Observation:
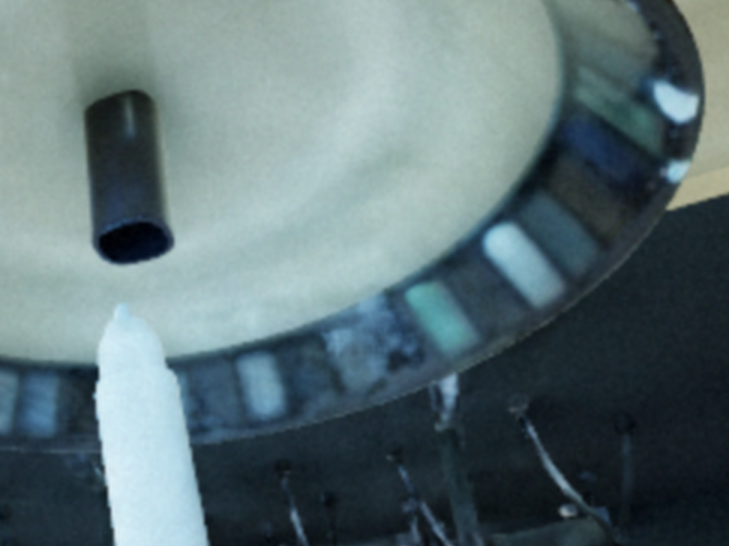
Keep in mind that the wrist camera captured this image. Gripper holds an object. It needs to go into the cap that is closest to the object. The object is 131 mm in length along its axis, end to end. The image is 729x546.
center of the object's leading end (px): (121, 306)
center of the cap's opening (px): (133, 242)
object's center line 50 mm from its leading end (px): (152, 488)
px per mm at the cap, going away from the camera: 2.4
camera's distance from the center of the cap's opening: 20.6 cm
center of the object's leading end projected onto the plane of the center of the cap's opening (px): (119, 276)
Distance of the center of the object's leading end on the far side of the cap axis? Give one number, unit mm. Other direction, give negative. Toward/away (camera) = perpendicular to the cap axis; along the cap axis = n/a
+14
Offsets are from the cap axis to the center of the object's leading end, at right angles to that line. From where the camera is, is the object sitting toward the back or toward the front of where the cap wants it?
back
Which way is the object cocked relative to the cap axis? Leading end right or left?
left
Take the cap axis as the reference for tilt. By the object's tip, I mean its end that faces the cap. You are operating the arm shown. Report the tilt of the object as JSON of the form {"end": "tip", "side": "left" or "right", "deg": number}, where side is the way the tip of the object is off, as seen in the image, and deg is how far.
{"end": "tip", "side": "left", "deg": 3}
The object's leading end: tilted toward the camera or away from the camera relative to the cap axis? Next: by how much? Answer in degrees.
away, 12°
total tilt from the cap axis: 13°
